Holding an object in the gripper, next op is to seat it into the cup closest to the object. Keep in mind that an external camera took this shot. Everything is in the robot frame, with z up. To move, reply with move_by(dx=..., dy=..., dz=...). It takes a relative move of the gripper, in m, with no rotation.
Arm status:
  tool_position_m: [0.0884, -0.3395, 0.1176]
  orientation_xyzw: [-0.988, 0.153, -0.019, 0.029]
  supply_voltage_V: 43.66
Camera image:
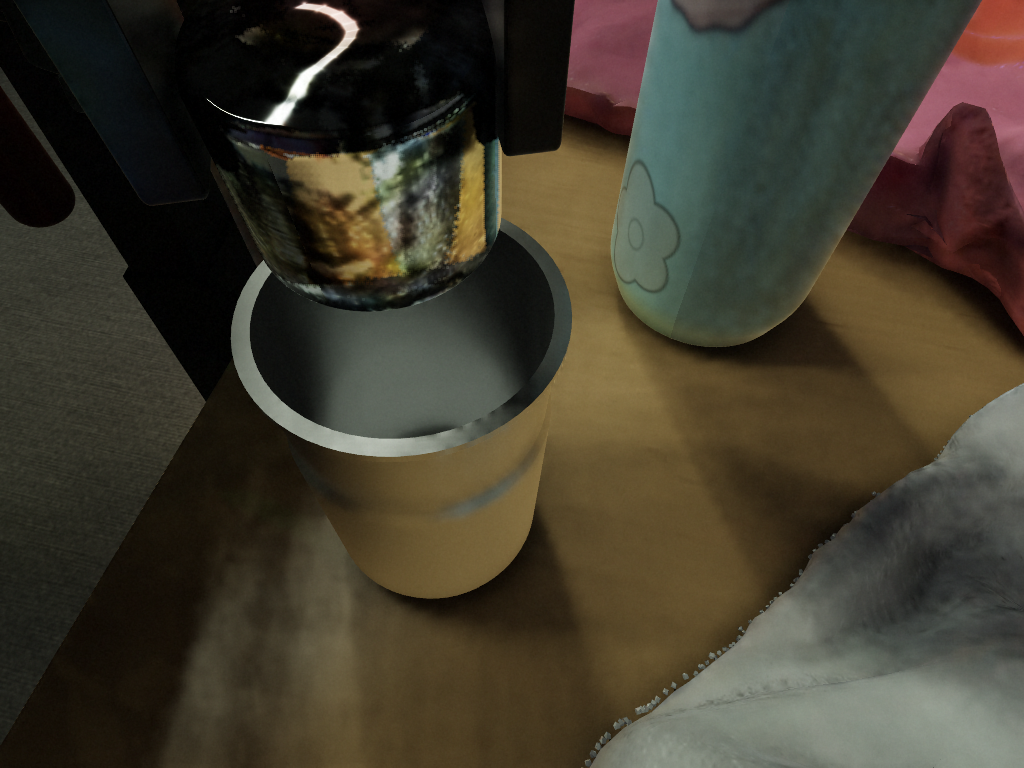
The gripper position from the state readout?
[0.0884, -0.3395, 0.1176]

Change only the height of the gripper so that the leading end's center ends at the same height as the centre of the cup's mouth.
move_by(dx=0.0000, dy=0.0000, dz=-0.0169)

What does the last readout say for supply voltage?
43.66 V
